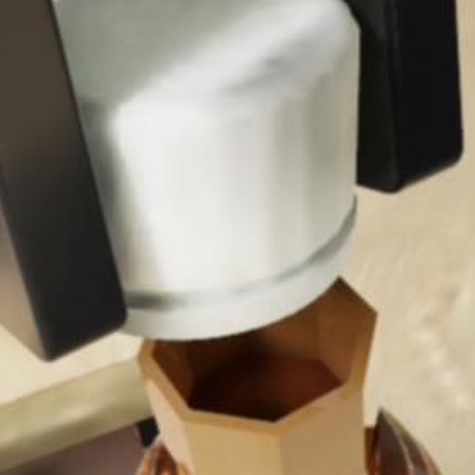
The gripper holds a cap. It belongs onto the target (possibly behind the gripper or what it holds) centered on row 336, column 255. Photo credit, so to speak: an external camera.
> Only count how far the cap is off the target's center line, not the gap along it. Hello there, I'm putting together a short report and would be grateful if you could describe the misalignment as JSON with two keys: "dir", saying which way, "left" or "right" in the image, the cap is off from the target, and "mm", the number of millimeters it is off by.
{"dir": "left", "mm": 4.6}
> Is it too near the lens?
No
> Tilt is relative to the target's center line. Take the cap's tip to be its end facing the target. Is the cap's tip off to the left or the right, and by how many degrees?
The left, 7°
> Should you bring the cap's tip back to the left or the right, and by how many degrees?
The right, 7°
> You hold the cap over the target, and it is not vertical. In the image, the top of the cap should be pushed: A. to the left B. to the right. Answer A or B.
A
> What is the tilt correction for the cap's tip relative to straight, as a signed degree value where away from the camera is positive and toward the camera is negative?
+8°
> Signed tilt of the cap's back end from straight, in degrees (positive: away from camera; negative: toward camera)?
+8°
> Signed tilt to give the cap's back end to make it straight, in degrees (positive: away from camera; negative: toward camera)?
-8°
